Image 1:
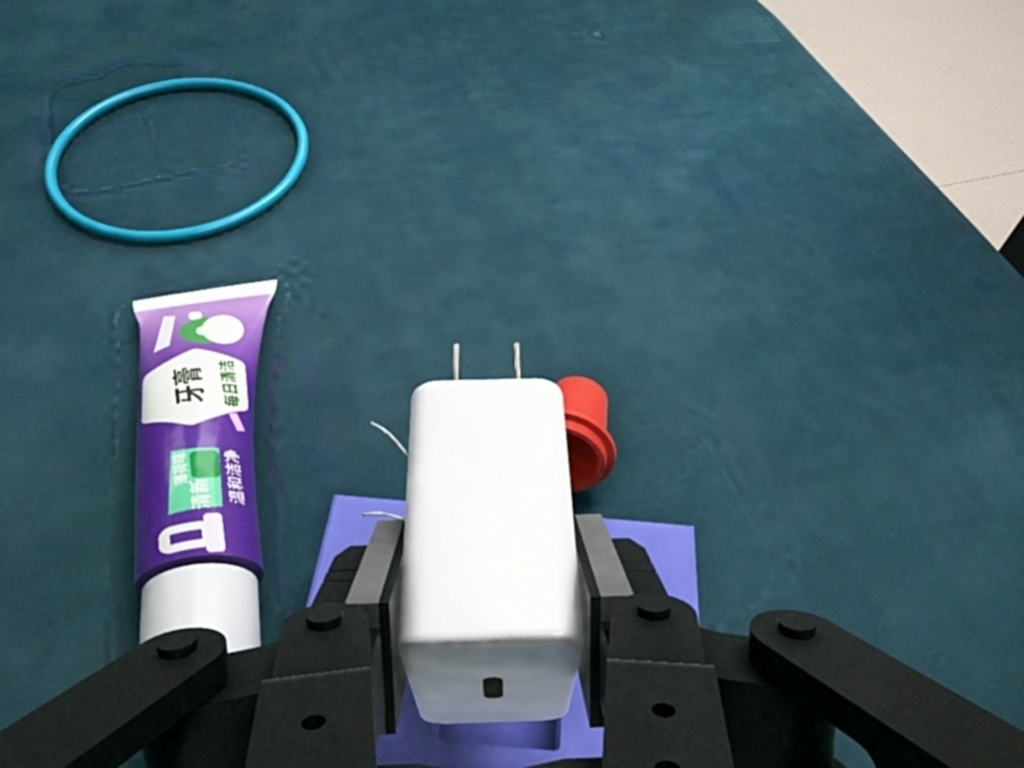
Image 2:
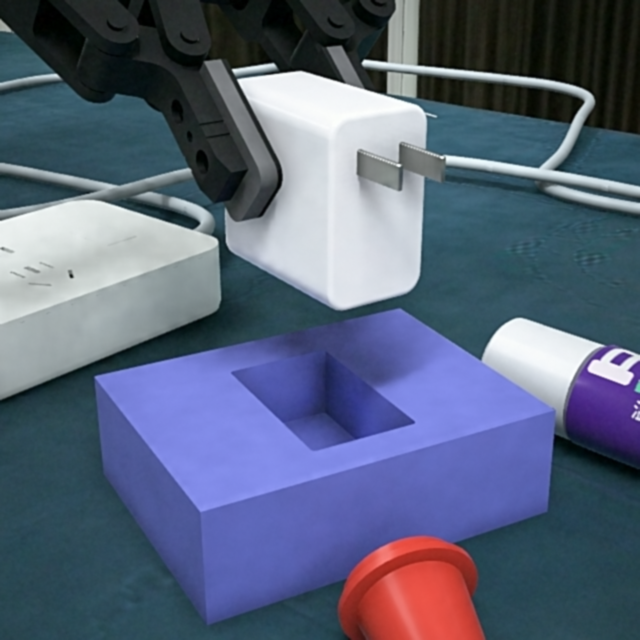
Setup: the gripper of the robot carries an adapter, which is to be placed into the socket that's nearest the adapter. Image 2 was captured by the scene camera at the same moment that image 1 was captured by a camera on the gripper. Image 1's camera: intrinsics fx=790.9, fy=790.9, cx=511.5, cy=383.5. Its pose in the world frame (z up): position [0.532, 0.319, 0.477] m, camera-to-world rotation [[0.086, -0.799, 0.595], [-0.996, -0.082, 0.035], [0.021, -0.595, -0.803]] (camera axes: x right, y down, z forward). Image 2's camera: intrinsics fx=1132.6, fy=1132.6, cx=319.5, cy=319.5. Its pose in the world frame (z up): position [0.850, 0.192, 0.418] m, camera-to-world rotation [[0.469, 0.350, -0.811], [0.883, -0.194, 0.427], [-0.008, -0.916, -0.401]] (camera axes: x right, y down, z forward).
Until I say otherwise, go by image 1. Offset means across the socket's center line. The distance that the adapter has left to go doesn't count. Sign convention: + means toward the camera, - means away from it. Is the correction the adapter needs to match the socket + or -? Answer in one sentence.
The correction is -.

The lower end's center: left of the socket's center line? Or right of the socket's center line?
left

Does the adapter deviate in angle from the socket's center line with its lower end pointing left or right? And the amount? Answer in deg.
right, 1°

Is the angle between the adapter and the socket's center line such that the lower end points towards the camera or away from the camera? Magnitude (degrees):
0°

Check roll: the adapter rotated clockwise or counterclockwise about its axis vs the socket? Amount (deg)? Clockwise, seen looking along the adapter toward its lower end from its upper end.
counterclockwise, 7°

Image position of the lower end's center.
(492, 603)

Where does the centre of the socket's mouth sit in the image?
(504, 637)

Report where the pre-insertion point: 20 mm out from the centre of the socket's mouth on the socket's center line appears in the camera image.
(506, 609)

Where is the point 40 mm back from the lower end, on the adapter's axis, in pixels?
(489, 519)

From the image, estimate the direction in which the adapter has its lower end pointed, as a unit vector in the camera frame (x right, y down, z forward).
[-0.01, 0.60, 0.80]

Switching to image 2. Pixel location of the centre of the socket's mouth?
(318, 396)

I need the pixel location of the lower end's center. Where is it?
(319, 273)

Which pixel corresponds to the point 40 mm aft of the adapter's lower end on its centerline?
(320, 127)

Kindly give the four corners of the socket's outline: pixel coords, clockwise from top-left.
(229, 371), (324, 349), (417, 423), (312, 451)

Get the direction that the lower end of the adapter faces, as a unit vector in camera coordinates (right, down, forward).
[-0.01, 0.92, 0.40]

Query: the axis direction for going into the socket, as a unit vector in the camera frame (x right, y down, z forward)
[0.01, 0.92, 0.40]

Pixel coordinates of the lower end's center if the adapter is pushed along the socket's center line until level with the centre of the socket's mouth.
(320, 387)

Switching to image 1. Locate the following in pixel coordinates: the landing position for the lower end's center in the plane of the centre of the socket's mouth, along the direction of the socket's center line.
(492, 653)

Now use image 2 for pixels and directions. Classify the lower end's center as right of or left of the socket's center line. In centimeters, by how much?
right, 0.05 cm
